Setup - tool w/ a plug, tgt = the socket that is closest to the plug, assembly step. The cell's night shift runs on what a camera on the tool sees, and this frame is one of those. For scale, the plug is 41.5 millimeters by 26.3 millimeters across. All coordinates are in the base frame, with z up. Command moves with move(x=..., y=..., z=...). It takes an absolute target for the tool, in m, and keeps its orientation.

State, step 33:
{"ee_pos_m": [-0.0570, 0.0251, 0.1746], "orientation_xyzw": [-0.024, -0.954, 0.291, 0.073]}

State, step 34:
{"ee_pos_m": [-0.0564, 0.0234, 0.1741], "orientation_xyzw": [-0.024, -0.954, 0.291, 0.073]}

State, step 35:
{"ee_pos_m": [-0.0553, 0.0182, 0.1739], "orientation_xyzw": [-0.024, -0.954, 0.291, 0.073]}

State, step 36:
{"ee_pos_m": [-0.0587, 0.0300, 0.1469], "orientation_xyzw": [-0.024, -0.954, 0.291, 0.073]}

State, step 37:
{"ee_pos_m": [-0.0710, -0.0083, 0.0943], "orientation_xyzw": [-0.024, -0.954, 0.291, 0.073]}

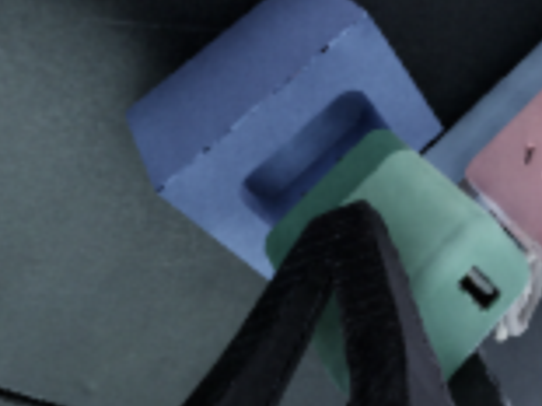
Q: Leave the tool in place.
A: move(x=-0.0710, y=-0.0083, z=0.0943)
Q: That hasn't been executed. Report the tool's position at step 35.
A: [-0.0553, 0.0182, 0.1739]
